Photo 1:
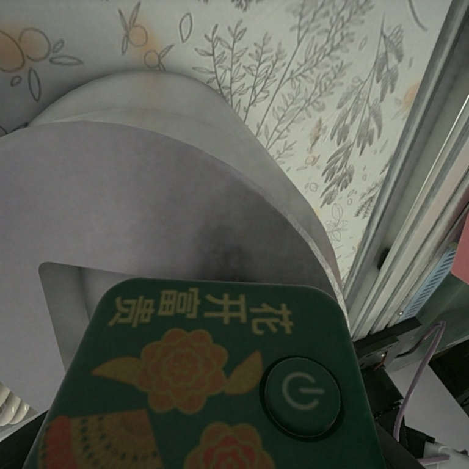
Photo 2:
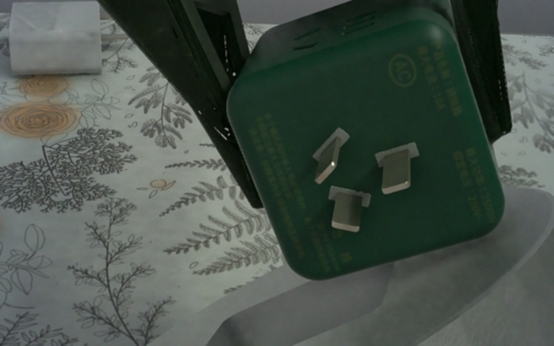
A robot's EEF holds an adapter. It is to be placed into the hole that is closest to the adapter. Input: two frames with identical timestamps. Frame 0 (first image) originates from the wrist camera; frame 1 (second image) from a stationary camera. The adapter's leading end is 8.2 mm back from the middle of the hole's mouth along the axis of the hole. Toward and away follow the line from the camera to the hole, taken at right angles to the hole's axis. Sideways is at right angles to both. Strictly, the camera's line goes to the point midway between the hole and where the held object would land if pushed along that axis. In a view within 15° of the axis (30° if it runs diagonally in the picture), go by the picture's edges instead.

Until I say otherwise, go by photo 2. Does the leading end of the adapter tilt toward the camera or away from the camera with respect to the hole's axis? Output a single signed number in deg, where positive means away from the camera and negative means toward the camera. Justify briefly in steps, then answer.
If it were straight, the adapter would be seen about 79° from end-on
It's seen about 67° from end-on
Its rear end leans 79 - 67 = 12° toward the camera, so its leading end points away from the camera
Final answer: 12
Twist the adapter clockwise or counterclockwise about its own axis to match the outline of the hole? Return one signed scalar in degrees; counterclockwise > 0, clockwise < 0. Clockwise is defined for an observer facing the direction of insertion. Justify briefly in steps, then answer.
Across its leading end, its midline runs from (319, 243) to (490, 194)
Matched to the hole, that would run from (319, 242) to (490, 194)
So it's rolled about 0°
Final answer: 0
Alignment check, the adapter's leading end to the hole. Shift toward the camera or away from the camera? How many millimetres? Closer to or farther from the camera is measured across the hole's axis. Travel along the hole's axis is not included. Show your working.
Photo 2: leading end at (403, 219), hole at (293, 313)
Photo 1: leading end at (222, 340), hole at (128, 341)
Let g be the gap along the axis, d the offset away from photo 2's camera, and s the offset to the right in photo 2
s ≈ 38.2 mm
In photo 2 it looks 9.1 mm out along the axis: 0.98 g + 0.22 d - 0.02 s = 9.1
In photo 1 it looks 23.4 mm across the axis (right is positive): -0.67 d + 0.75 s = 23.4
Solving: g = 8.3 mm, d = 7.8 mm
Final answer: toward, 7.8 mm
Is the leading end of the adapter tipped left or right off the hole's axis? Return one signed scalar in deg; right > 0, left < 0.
-5
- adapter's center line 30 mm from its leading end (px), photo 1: (213, 456)
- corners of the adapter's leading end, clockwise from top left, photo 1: (124, 272), (323, 281), (292, 389), (151, 382)
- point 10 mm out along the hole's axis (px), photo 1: (115, 363)
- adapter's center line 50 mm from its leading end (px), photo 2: (343, 51)
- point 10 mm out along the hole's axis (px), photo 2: (276, 281)
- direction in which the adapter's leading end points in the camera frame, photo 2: [0.35, 0.89, 0.31]
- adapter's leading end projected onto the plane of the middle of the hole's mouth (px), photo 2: (416, 245)
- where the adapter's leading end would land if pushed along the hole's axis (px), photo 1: (227, 321)
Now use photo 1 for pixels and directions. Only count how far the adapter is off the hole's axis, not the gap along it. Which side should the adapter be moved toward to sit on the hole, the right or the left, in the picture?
left
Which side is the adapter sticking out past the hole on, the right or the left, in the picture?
right
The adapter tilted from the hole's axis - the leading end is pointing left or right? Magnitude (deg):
left, 12 deg
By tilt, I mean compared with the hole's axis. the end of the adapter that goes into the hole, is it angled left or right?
left
